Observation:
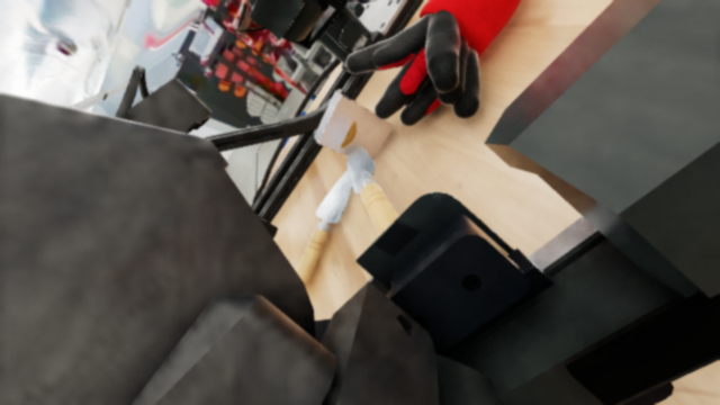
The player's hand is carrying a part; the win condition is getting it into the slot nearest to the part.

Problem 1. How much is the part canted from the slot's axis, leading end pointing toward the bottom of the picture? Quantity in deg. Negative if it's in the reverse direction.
-0.5
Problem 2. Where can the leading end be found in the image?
(349, 148)
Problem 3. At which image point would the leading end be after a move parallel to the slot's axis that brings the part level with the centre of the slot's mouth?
(349, 147)
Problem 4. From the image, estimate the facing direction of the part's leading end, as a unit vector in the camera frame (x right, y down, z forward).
[-0.25, -0.58, 0.78]
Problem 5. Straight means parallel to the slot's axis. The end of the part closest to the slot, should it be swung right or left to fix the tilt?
It should be swung left.
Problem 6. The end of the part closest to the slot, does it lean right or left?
It leans right.
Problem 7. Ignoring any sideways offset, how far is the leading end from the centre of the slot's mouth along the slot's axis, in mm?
2.0 mm
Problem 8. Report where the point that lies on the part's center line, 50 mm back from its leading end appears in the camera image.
(362, 171)
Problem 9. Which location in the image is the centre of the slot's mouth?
(350, 136)
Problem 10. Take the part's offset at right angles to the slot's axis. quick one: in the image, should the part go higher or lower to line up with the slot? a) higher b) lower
a
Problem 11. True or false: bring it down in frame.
False
